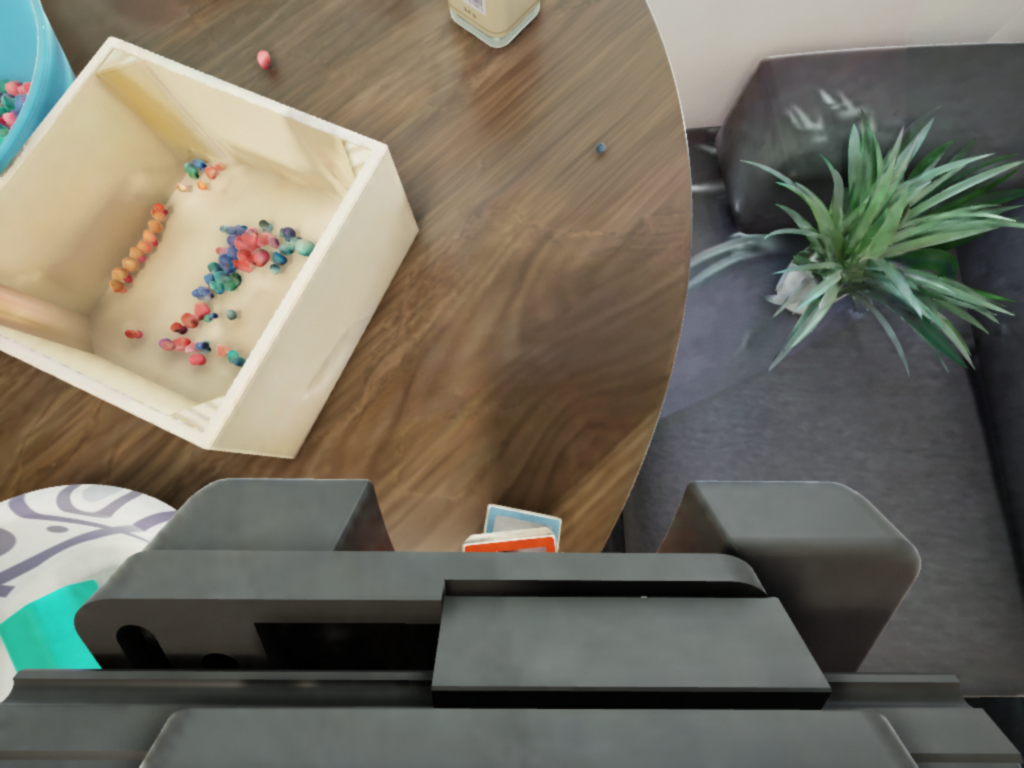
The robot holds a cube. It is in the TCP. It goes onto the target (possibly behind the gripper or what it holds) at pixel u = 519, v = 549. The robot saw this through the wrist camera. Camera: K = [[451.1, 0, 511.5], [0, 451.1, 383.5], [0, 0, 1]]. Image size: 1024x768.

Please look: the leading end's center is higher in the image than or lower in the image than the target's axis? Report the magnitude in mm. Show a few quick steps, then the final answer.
Leading end at (513, 573), target at (519, 549)
Gap along the axis ≈ 7.0 mm
Pushed straight on, it lands at (513, 569)
Its miss has a component of 19.8 px down in the image
Scale that way ≈ 2.76 px/mm
Offset = 19.8 / 2.76 = 7.2 mm
=> 7.2 mm lower
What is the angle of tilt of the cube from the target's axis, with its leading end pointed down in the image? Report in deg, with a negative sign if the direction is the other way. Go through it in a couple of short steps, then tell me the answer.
Leading end at (513, 573)
10 mm back along its center line: (513, 579)
If it were straight, that would be at (513, 578)
The difference has a component of 0.7 px down in the image
At about 3.1 px/mm, that's 0.7 / 3.1 = 0.2 mm
Its tail end leans asin(0.2 / 10) = 1° that way, so its leading end points up in the image
=> -1
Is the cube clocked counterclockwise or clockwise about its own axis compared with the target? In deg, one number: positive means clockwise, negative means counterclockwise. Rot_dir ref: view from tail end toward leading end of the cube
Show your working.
Across its leading end, its midline runs from (473, 577) to (553, 568)
Matched to the target, that would run from (473, 565) to (552, 580)
So it's rolled about 16° counterclockwise
=> -16
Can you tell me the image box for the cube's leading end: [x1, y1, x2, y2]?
[469, 525, 558, 622]
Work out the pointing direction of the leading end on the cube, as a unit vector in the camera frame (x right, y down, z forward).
[0.00, 0.19, 0.98]
